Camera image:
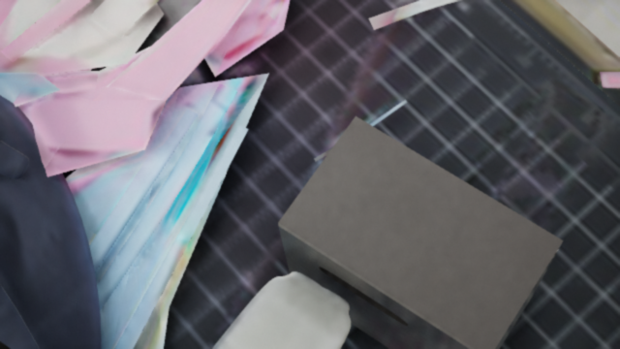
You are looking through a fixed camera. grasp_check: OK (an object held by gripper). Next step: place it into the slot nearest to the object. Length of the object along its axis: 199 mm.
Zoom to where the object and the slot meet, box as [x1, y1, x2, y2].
[210, 109, 450, 349]
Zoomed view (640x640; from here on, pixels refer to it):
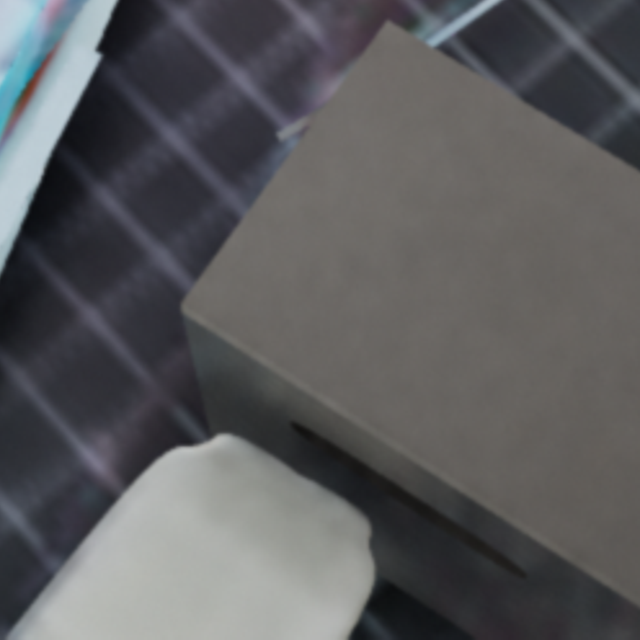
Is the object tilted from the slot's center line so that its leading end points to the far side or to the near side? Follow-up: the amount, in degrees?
far side, 15°
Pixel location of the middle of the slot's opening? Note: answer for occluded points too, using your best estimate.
[407, 499]
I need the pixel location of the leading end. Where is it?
[300, 474]
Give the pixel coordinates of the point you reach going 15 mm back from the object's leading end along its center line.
[209, 597]
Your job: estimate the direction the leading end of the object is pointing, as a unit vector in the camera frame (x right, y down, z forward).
[0.54, -0.67, 0.51]
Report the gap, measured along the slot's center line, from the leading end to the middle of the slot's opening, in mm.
3.5 mm
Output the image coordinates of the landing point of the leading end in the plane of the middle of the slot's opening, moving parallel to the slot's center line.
[322, 443]
